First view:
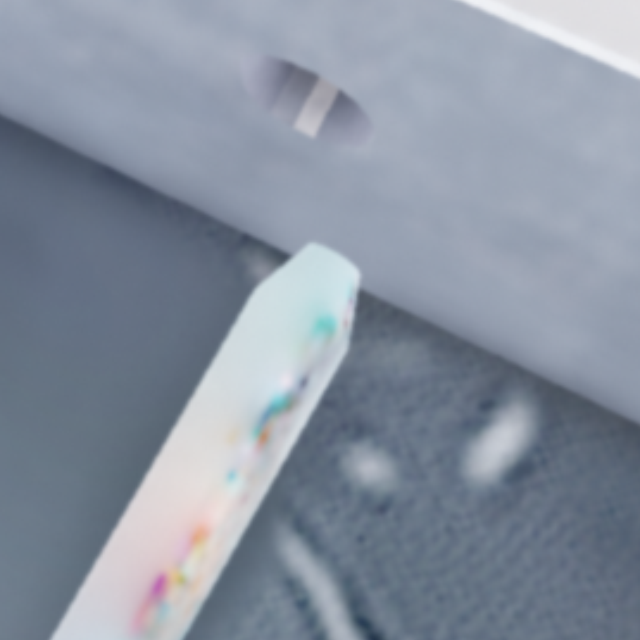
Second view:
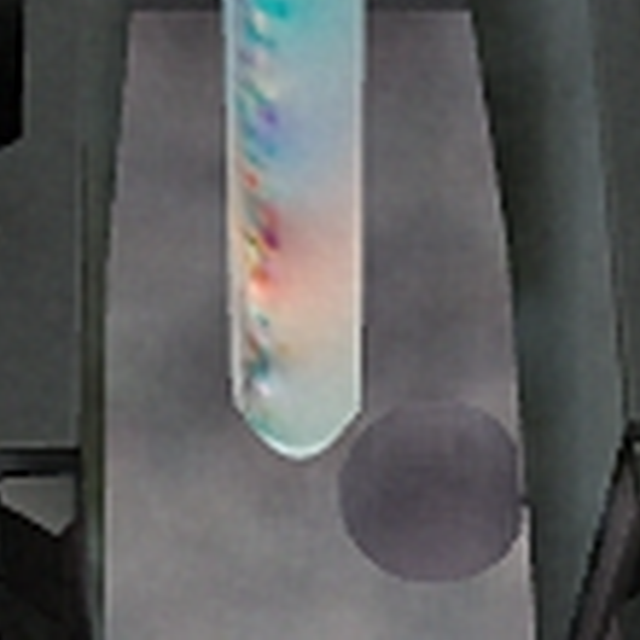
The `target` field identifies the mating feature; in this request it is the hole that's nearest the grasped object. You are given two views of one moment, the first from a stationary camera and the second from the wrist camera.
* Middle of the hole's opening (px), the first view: (302, 100)
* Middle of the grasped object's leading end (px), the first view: (334, 259)
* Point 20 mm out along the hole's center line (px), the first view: (170, 346)
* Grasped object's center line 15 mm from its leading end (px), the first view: (221, 455)
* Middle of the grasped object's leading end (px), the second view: (300, 423)
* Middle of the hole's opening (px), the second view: (435, 491)
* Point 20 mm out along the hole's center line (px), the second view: (421, 332)
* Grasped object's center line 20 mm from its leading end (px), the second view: (298, 227)
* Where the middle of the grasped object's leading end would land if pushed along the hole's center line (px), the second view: (311, 498)
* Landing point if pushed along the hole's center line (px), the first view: (395, 140)

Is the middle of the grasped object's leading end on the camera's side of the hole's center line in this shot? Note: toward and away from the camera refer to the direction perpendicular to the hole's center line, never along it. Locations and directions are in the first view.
Yes

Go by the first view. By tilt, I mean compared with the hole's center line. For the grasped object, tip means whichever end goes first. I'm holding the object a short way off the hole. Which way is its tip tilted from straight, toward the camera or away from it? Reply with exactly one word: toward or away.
toward

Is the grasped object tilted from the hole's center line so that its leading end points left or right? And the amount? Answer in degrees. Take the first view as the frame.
3° right

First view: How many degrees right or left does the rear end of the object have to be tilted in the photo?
3° right.
